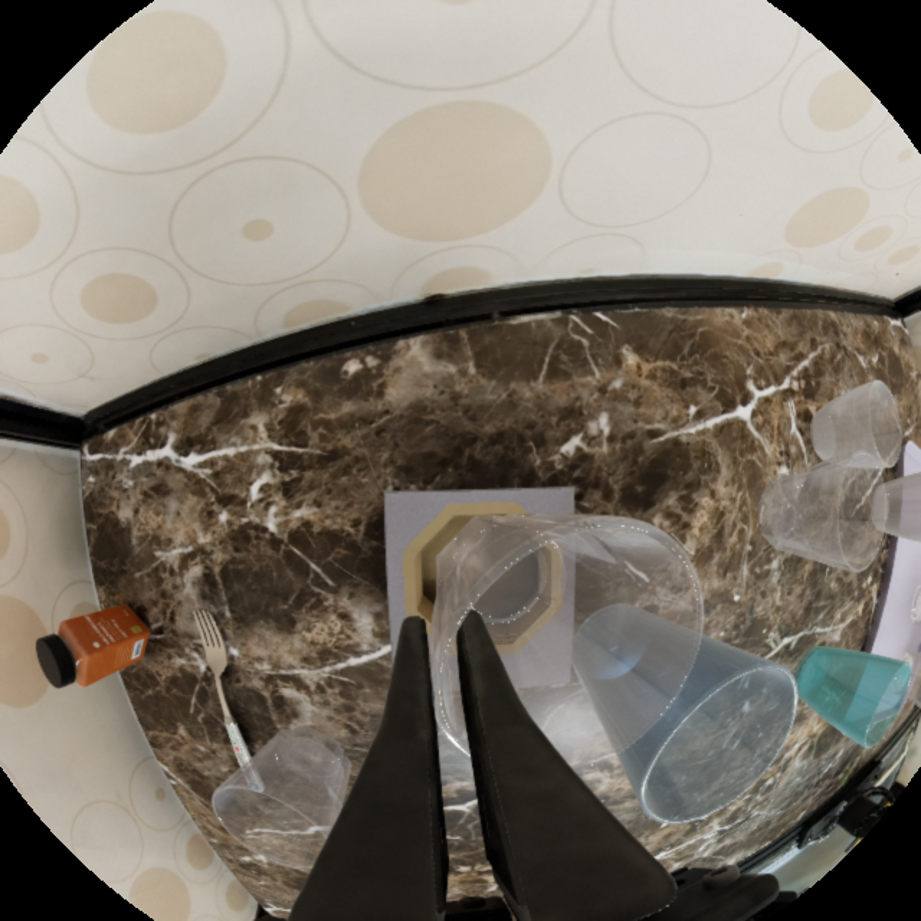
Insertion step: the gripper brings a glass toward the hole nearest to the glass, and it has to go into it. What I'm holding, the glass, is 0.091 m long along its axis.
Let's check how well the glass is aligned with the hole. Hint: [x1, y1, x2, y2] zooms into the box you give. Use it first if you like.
[380, 420, 690, 730]
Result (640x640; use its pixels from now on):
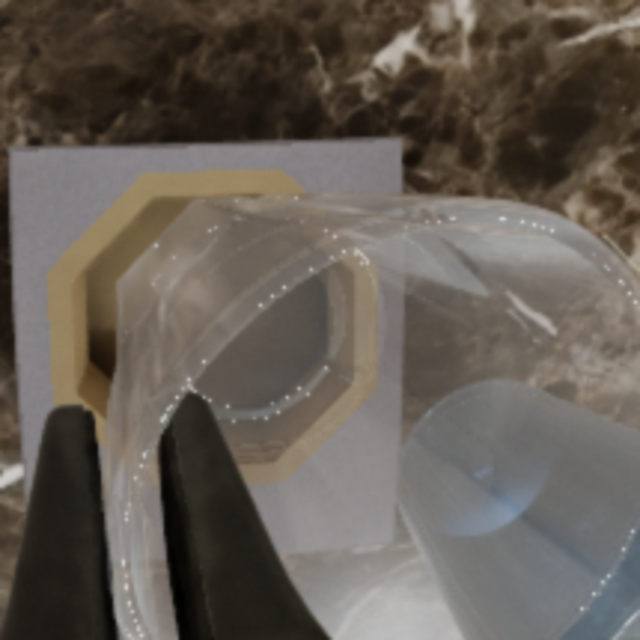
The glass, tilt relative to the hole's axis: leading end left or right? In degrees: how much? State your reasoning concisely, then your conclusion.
Leading end at (250,327)
50 mm back along its center line: (325,407)
If it were straight, that would be at (282,389)
The difference has a component of 44.9 px right
At about 5.74 px/mm, that's 44.9 / 5.74 = 7.8 mm
Its rear end leans asin(7.8 / 50) = 9° that way, so its leading end points left
Final answer: Left, 9 degrees
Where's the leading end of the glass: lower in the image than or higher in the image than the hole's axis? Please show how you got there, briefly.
Leading end at (250,327), hole at (215,335)
Gap along the axis ≈ 7.0 mm
Pushed straight in, it lands at (247,320)
Its miss has a component of 14.5 px up in the image
Scale that way ≈ 4.0 px/mm
Offset = 14.5 / 4.0 = 3.6 mm
Final answer: Higher
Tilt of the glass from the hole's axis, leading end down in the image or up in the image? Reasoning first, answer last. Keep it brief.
Leading end at (250,327)
50 mm back along its center line: (325,407)
If it were straight, that would be at (282,389)
The difference has a component of 21.4 px down in the image
At about 5.43 px/mm, that's 21.4 / 5.43 = 3.9 mm
Its rear end leans asin(3.9 / 50) = 4° that way, so its leading end points up in the image
Final answer: Up
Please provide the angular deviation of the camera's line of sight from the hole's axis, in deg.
14 degrees
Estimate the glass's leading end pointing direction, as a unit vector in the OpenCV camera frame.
[-0.16, 0.01, 0.99]
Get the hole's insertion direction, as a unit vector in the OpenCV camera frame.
[-0.01, 0.09, 1.00]
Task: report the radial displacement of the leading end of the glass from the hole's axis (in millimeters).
8.3 mm
